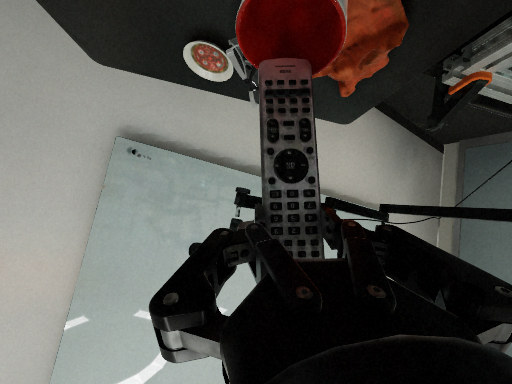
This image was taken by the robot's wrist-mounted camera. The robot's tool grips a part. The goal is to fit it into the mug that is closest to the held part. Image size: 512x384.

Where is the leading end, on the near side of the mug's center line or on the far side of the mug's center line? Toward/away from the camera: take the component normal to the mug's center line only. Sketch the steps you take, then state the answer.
Leading end at [283, 62], mug at [287, 43]
Gap along the axis ≈ 2.8 mm
Pushed straight in, it lands at [283, 60]
Its miss has a component of 17.6 px to the far side
Scale that way ≈ 0.95 px/mm
Offset = 17.6 / 0.95 = 18.5 mm
Final answer: Far side
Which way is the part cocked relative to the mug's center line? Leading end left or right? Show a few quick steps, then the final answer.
Leading end at [283, 62]
50 mm back along its center line: [285, 113]
If it were straight, that would be at [274, 113]
The difference has a component of 11.5 px right
At about 1.11 px/mm, that's 11.5 / 1.11 = 10.4 mm
Its tail end leans asin(10.4 / 50) = 12° that way, so its leading end points left
Final answer: Left
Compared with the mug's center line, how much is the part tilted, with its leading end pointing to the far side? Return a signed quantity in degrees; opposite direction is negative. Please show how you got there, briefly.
If it were straight, the part would be seen about 50° from end-on
It's seen about 49° from end-on
Its tail end leans 50 - 49 = 1° to the near side, so its leading end points to the far side
Final answer: 1
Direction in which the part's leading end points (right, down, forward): [-0.03, -0.99, 0.13]
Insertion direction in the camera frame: [0.18, -0.98, 0.10]
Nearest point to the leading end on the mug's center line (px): [287, 46]
